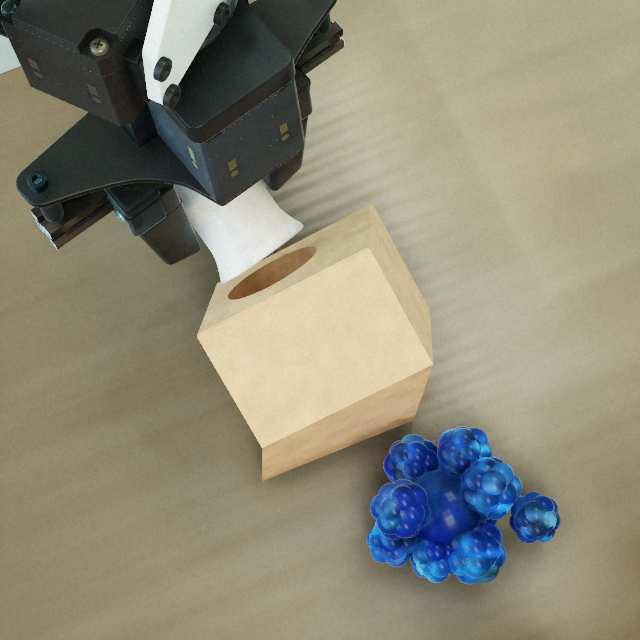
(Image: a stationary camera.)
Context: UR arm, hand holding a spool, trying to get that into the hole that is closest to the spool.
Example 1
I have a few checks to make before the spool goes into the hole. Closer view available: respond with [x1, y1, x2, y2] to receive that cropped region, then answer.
[200, 180, 370, 350]
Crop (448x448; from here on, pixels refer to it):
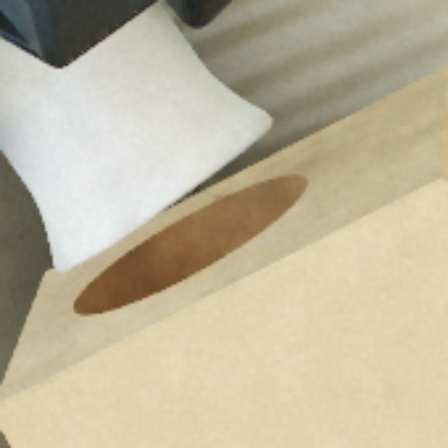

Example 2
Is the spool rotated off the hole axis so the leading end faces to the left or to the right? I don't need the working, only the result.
Right

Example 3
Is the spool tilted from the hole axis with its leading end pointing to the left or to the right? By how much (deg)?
Right, 6°

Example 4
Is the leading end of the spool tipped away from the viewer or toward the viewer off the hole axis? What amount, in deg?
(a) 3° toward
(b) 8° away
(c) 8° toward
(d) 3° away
c

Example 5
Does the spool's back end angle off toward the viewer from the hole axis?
No

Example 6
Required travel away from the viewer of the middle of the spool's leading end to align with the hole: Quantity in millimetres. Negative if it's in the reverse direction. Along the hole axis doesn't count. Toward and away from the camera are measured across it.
-2
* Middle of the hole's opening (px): (190, 244)
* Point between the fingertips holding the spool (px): (30, 17)
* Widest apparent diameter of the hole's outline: 268 px
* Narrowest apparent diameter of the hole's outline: 55 px
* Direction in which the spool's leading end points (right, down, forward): [0.58, 0.81, 0.10]
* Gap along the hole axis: 5 mm
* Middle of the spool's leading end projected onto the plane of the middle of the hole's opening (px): (190, 239)
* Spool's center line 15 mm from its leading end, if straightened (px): (102, 83)
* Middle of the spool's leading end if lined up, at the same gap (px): (167, 203)
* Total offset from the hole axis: 2 mm
